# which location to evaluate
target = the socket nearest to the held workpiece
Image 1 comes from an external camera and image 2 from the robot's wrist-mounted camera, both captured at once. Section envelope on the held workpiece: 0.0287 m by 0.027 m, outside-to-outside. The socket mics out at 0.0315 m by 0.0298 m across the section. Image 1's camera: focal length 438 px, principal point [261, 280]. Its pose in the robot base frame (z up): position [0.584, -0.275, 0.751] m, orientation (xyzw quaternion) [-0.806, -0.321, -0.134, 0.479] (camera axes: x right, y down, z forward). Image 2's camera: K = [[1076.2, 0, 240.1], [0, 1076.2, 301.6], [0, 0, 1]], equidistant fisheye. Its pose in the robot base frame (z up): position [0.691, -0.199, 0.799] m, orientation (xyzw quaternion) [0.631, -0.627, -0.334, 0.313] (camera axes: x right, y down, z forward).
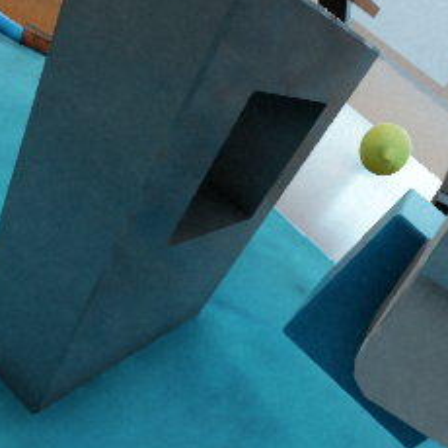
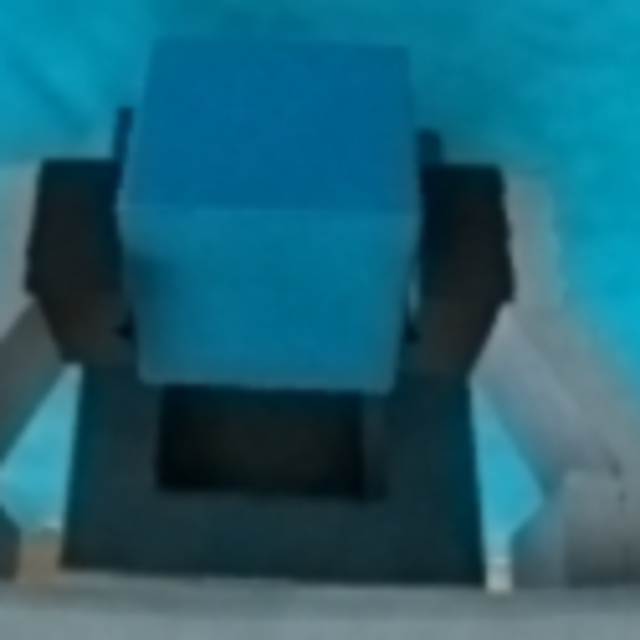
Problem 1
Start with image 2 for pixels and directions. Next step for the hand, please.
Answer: Tilt the held workpiece's rear end 5° right and 2° to the near side, pivoting on its leading end. Move the held workpiece 2.4 mm right. Then push it straight in.
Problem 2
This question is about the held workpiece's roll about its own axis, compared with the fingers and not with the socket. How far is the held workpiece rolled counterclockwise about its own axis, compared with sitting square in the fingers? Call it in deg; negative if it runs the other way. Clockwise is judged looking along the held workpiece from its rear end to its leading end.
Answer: -2
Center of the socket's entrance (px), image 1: [251, 171]
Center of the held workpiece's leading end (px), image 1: [350, 253]
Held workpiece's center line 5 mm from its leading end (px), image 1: [371, 272]
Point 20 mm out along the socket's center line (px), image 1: [333, 242]
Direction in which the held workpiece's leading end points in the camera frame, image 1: [-0.73, -0.68, 0.06]
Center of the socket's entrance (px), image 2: [271, 398]
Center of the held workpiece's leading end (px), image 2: [271, 297]
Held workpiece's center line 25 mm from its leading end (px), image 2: [273, 144]
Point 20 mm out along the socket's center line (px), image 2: [287, 315]
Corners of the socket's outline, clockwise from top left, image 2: [165, 302], [379, 316], [388, 501], [150, 488]
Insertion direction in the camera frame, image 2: [-0.07, 0.58, 0.81]
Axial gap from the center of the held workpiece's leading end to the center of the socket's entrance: 23.3 mm
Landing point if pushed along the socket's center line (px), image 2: [254, 395]
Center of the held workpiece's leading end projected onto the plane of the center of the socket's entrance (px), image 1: [256, 171]
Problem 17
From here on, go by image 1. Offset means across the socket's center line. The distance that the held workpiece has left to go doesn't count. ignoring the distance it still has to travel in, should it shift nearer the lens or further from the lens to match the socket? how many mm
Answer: nearer the lens, 2.3 mm
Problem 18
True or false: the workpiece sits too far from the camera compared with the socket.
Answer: True
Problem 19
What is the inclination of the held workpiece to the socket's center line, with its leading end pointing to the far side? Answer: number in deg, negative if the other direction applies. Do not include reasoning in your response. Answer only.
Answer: -6
